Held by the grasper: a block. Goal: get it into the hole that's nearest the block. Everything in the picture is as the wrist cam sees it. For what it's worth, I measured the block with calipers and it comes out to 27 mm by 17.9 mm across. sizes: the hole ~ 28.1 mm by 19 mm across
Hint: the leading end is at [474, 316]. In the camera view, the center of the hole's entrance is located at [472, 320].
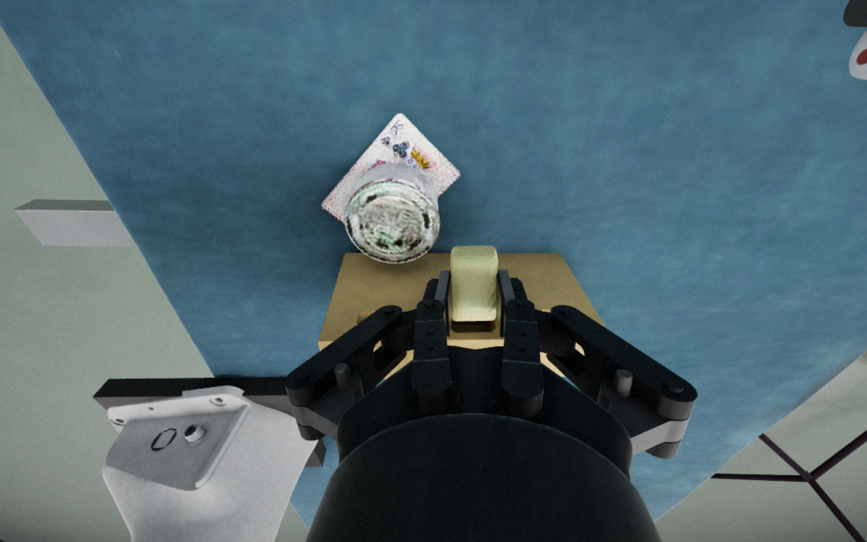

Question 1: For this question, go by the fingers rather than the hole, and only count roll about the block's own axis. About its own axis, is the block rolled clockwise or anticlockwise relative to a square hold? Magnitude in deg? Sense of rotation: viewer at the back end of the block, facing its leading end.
anticlockwise, 1 degree
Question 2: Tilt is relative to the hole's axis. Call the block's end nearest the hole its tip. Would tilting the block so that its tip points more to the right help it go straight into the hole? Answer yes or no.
no
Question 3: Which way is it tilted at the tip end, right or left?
right
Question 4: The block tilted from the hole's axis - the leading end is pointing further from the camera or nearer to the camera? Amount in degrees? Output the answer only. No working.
nearer, 14 degrees
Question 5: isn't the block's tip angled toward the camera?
yes
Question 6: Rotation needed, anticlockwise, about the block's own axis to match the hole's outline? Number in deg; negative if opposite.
7
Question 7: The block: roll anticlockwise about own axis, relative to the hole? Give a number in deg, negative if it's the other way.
-7
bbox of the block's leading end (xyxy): [452, 310, 495, 323]
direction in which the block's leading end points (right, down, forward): [0.05, 0.92, 0.38]
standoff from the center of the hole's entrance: 3.7 mm
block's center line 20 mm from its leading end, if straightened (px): [477, 291]
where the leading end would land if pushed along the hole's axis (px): [473, 320]
